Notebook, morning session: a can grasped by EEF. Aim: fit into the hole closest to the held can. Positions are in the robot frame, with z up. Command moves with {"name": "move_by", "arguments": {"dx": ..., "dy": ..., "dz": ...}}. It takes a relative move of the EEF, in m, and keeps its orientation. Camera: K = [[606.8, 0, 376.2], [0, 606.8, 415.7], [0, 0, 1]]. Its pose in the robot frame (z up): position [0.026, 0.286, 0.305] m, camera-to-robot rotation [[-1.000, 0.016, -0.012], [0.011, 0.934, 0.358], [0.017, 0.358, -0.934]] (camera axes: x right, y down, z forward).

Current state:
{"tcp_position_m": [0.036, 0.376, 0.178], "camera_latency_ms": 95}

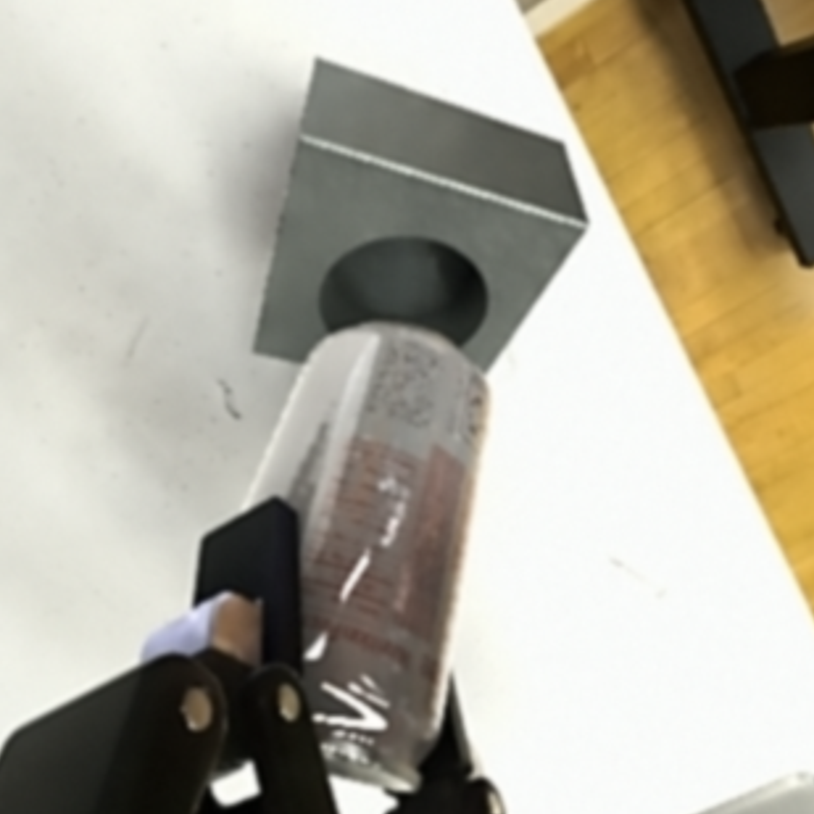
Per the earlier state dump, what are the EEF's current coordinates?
[0.036, 0.376, 0.178]
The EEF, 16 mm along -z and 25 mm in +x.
{"name": "move_by", "arguments": {"dx": 0.025, "dy": 0.000, "dz": -0.016}}
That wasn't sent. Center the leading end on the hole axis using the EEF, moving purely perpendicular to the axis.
{"name": "move_by", "arguments": {"dx": 0.000, "dy": 0.004, "dz": -0.002}}
